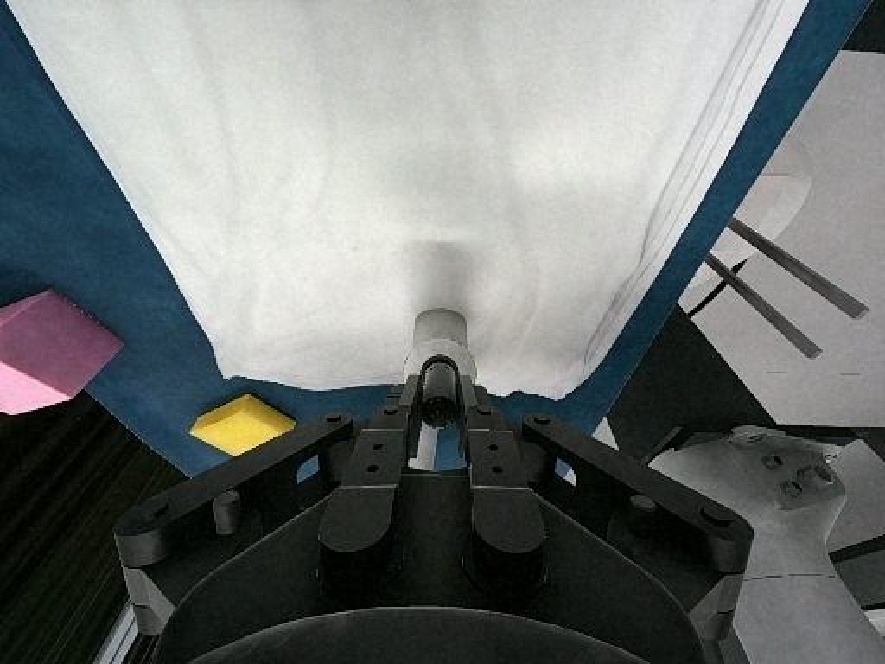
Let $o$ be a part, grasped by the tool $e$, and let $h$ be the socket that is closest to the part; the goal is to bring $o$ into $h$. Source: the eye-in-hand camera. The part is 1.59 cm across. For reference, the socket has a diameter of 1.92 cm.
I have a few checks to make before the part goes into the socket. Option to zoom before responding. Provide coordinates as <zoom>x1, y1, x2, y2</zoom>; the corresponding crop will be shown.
<zoom>350, 290, 530, 470</zoom>
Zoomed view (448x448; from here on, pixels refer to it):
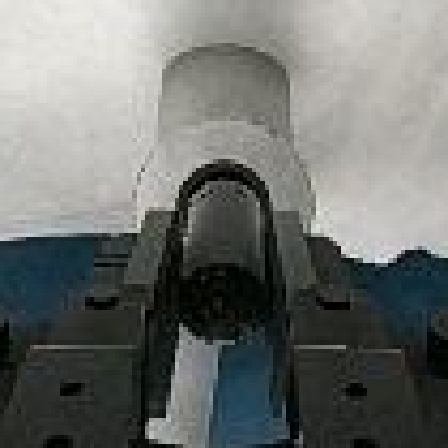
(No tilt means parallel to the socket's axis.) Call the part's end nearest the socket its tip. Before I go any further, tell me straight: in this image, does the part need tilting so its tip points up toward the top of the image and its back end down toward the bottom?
No
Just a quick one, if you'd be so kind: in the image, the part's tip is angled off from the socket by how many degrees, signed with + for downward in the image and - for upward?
-11°
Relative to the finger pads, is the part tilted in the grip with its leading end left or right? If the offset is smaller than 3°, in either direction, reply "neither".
neither
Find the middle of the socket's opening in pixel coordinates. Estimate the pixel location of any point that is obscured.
[223, 208]
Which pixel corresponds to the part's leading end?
[224, 214]
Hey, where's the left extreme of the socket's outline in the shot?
[185, 208]
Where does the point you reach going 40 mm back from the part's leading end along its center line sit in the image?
[222, 296]
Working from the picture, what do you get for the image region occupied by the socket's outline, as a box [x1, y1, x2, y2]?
[185, 170, 261, 247]
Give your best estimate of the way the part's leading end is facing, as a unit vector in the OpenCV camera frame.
[0.00, -0.21, 0.98]
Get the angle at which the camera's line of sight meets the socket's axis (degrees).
8°
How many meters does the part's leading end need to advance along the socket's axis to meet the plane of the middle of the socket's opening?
Hard to tell from nearly end-on: roughly 0.014 to 0.035 m. A look from the side would settle it.
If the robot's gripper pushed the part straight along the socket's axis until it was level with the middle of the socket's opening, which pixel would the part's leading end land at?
[224, 198]
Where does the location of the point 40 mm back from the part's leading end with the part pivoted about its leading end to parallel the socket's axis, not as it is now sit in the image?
[226, 251]
